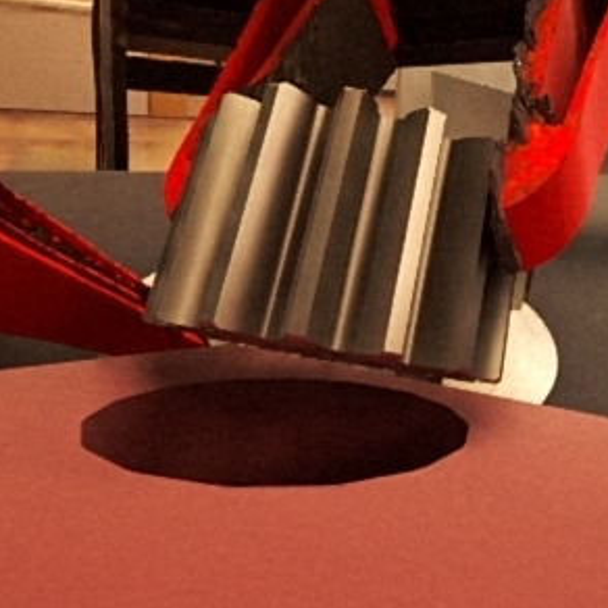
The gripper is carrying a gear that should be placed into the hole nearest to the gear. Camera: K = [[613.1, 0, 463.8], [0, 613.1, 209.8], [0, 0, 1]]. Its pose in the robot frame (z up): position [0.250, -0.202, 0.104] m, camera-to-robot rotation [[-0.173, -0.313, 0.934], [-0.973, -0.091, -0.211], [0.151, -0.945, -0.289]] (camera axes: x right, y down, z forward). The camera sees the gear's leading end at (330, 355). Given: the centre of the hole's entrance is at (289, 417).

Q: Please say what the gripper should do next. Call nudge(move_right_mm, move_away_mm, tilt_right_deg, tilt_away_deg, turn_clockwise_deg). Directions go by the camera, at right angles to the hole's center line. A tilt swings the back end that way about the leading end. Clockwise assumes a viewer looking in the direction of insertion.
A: nudge(-4.1, 1.7, -8, -12, 0)
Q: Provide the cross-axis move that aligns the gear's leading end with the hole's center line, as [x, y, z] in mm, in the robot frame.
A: [1.6, 4.1, -0.6]
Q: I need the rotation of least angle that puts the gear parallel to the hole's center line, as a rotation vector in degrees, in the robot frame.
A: [-7, -12, 3]
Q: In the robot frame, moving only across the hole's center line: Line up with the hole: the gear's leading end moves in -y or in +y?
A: +y
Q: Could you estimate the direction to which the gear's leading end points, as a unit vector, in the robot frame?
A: [-0.55, 0.13, -0.83]
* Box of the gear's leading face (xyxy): [142, 319, 501, 384]
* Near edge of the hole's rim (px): (276, 488)
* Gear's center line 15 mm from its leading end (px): (356, 237)
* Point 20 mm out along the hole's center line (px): (305, 252)
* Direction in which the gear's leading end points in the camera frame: [-0.16, 0.94, -0.30]
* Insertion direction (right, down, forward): [-0.08, 0.99, -0.07]
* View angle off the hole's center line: 74.7°
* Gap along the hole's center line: 8 mm
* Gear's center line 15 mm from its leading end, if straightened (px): (341, 232)
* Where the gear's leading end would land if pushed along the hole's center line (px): (324, 421)
